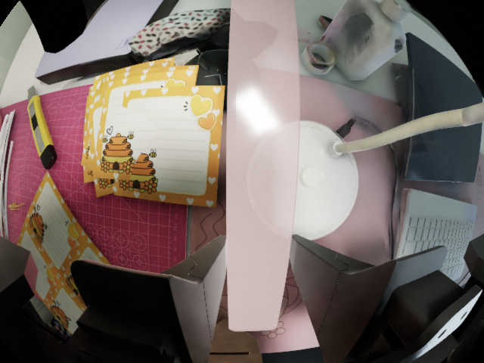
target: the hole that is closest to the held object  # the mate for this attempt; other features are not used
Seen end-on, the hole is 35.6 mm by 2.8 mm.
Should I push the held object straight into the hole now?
Not yet. Tilt the held object's rear end 12 deg away from the viewer, pivoting on its leading end. Roll it 2 deg anticlockwise, as seen from its rear end. Move the held object 20 mm to the left and 2 mm toward the viewer. Then push it straight in.
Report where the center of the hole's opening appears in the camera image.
[226, 353]
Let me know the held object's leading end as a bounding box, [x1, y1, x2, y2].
[229, 327, 275, 331]
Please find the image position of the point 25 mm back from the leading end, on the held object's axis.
[254, 309]
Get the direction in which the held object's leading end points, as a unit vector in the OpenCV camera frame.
[-0.02, 0.98, 0.19]
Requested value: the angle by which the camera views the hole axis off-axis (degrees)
41
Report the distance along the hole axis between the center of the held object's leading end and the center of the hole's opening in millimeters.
26 mm
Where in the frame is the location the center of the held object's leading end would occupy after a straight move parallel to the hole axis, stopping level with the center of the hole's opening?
[251, 351]
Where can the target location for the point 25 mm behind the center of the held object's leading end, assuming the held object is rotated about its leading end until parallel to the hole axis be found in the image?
[253, 304]
